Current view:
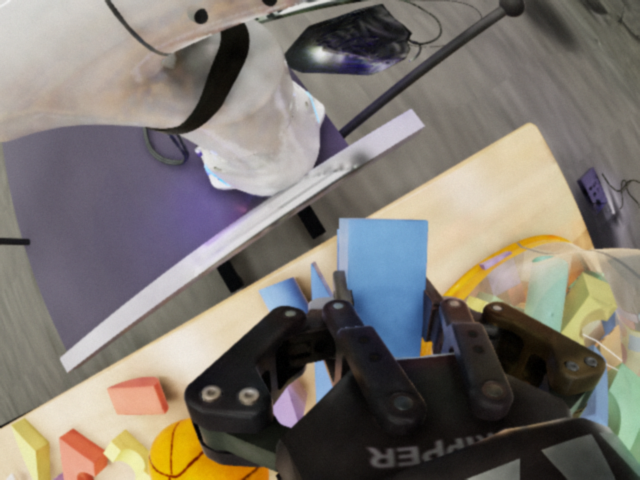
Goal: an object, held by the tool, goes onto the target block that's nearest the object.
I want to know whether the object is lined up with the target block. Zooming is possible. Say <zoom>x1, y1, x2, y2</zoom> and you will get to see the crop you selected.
<zoom>280, 150, 460, 330</zoom>
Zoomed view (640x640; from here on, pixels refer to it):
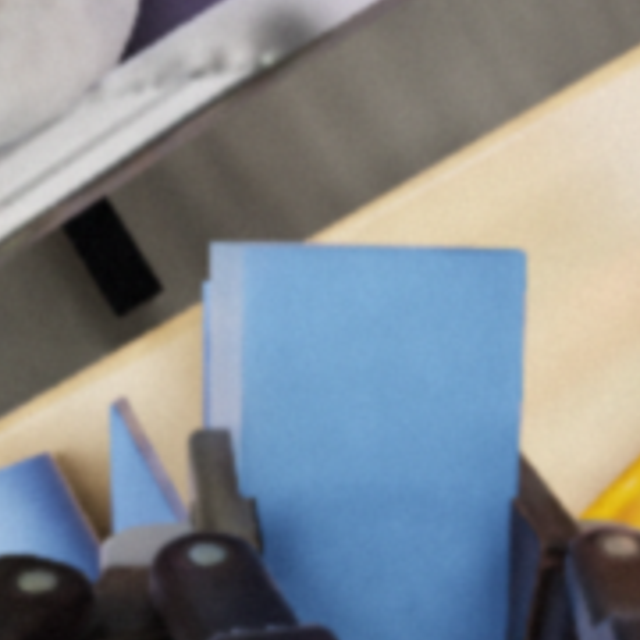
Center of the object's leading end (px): [303, 439]
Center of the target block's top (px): [276, 427]
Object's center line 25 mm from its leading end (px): [323, 465]
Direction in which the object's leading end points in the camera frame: [0.00, -0.07, 1.00]
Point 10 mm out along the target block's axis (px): [278, 430]
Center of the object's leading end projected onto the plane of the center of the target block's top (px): [277, 415]

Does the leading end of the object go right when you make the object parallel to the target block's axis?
Yes

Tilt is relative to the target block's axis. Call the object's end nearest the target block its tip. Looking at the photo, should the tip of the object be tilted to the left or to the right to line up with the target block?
To the right.

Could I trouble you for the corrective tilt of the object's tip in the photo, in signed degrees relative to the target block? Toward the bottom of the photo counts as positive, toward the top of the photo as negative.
+5.2°

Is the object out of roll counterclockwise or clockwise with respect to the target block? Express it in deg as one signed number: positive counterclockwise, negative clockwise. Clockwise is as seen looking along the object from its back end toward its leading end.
-1.0

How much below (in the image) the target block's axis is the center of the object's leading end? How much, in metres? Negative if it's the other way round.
-0.003
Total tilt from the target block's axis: 5.8°
